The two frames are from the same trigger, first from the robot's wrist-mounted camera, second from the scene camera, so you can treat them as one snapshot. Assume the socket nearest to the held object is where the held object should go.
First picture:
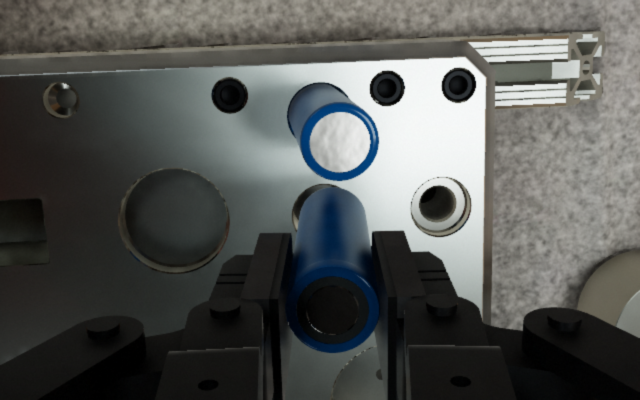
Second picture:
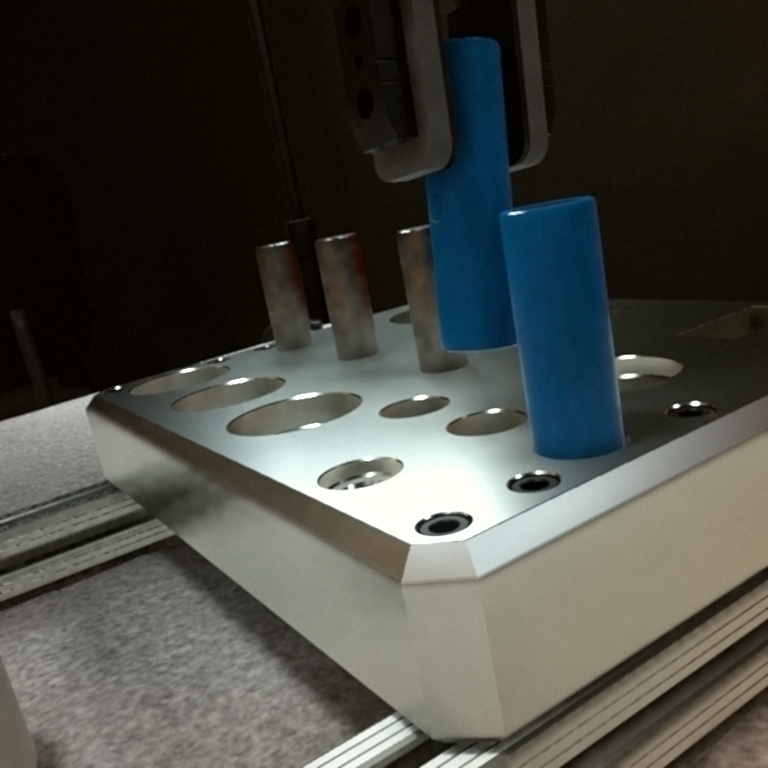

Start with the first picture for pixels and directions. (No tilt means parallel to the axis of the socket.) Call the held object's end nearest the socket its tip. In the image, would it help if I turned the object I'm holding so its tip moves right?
No
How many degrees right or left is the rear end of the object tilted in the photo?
6° left.
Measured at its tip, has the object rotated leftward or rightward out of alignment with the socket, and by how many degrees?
Rightward, 6°
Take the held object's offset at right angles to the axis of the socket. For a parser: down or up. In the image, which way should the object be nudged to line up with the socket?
down
